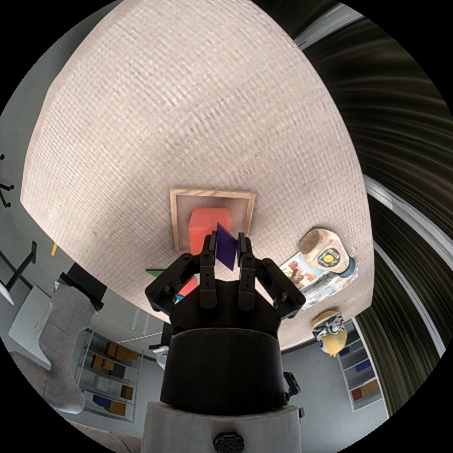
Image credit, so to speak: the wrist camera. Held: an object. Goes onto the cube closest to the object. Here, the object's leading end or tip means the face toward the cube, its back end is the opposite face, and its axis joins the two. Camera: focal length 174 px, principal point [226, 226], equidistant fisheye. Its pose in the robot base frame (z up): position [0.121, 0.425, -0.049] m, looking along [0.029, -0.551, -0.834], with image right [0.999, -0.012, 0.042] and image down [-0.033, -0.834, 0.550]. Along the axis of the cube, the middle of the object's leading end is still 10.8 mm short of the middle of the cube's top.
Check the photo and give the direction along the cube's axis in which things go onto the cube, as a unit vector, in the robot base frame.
[0.00, 0.00, -1.00]

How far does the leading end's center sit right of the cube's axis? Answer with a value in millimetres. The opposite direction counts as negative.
21.1

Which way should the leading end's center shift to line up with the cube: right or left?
left

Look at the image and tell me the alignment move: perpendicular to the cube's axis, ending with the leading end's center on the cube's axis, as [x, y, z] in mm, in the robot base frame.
[-21.3, -2.9, 0.0]

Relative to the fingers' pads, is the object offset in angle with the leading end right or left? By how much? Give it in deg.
Can't tell exactly from this view: somewhere between 12° left and 39° right. A closer look or another angle would help.

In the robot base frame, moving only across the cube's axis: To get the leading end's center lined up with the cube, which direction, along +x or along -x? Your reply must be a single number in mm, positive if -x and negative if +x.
21.3

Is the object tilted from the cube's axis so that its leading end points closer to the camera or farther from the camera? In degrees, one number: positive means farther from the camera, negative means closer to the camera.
0

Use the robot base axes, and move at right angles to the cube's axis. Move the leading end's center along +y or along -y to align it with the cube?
-y

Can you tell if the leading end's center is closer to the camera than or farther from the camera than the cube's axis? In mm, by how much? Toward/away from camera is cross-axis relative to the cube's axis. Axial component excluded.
closer, 3.8 mm

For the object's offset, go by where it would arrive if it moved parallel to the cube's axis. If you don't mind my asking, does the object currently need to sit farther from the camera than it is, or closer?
farther
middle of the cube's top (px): [209, 244]
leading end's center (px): [226, 247]
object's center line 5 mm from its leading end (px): [226, 250]
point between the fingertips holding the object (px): [227, 241]
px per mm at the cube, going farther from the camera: 0.6
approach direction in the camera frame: [-0.04, -0.55, 0.83]
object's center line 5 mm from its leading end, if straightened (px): [226, 250]
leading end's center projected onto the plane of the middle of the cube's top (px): [225, 242]
